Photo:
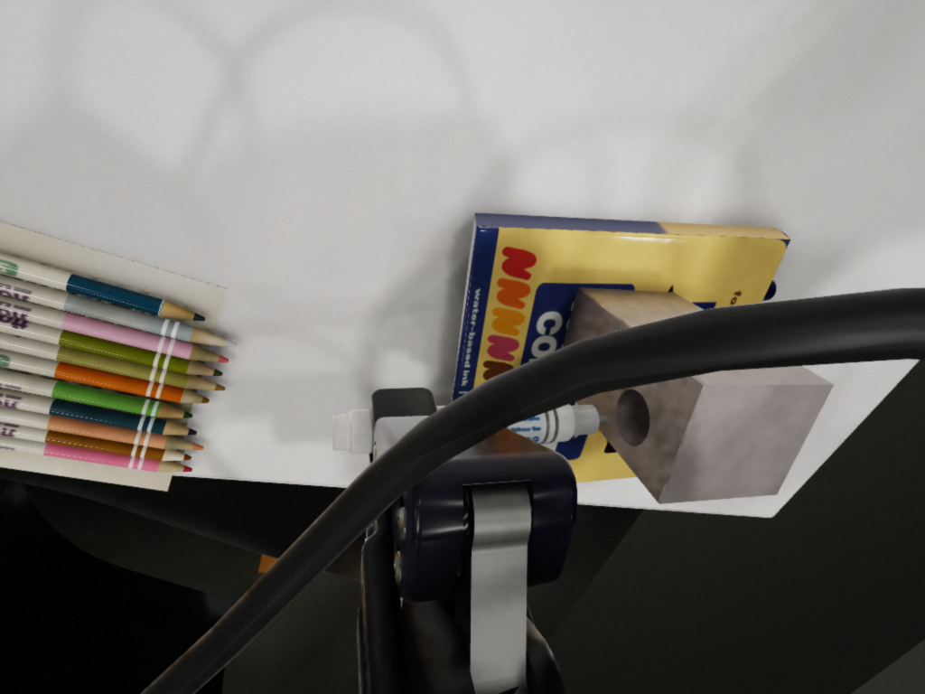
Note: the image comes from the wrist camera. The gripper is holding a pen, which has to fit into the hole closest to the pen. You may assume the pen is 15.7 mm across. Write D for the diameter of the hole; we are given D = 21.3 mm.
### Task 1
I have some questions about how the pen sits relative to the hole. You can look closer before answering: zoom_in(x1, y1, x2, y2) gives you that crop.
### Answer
zoom_in(480, 280, 680, 480)
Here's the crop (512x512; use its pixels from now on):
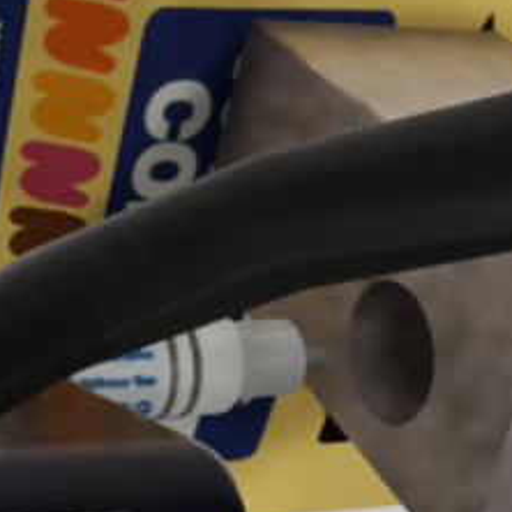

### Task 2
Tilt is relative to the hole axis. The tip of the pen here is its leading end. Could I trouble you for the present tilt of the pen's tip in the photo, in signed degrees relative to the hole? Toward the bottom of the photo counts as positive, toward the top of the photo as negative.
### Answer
-2°

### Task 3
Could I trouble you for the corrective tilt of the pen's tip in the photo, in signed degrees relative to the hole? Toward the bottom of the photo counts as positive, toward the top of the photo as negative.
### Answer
+2°

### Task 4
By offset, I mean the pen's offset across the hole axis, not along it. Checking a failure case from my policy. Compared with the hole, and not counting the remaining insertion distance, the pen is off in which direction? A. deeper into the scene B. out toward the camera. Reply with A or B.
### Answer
A

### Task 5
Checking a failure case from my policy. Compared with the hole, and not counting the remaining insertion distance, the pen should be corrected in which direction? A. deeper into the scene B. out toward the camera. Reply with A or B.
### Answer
B

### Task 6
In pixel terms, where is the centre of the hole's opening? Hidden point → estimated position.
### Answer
(388, 352)

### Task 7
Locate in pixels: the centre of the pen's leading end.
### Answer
(330, 354)

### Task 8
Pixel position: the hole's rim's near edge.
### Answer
(433, 351)

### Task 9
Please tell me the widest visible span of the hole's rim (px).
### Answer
146 px

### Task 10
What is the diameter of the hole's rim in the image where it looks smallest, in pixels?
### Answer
86 px

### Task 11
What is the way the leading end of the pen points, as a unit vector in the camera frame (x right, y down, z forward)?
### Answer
[0.96, -0.01, 0.28]

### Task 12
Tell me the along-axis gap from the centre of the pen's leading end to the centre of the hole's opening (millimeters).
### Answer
1.6 mm

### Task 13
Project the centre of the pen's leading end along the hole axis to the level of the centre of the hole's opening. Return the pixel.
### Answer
(339, 354)

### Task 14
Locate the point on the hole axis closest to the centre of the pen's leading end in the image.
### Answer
(379, 352)
